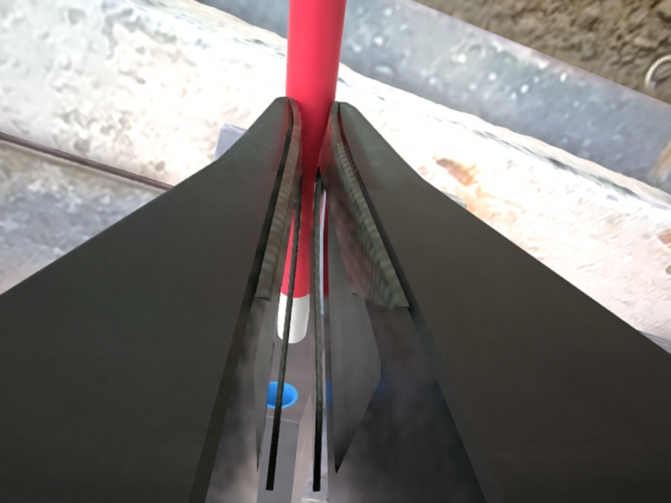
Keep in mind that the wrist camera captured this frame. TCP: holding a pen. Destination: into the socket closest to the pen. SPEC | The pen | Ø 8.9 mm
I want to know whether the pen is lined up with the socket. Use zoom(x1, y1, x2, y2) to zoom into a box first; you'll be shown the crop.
zoom(140, 190, 400, 450)
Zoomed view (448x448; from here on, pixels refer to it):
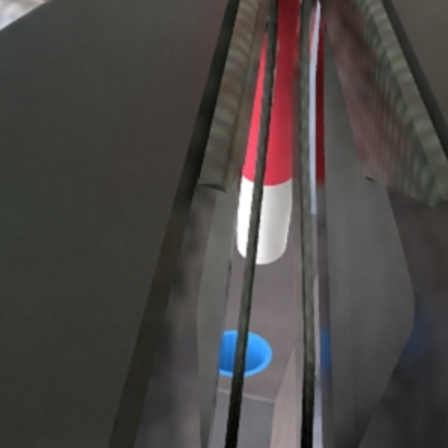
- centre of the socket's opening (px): (236, 352)
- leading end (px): (261, 247)
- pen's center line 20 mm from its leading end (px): (267, 163)
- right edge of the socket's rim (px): (266, 354)
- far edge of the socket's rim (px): (238, 333)
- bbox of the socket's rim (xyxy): [207, 333, 266, 372]
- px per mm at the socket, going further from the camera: 4.0
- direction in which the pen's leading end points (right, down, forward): [-0.11, 0.72, 0.68]
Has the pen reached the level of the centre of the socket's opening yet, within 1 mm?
no
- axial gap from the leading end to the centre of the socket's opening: 19.1 mm
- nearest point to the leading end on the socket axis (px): (244, 255)
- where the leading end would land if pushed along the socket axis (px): (252, 343)
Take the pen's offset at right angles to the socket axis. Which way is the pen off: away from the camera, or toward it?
away
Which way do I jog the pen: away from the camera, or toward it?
toward
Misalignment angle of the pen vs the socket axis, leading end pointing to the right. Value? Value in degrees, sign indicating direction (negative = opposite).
1
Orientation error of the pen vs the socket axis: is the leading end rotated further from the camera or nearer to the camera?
further
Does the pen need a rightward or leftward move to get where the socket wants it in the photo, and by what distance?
Leftward, 2.5 mm
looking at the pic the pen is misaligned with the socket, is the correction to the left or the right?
to the left
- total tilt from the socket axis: 21°
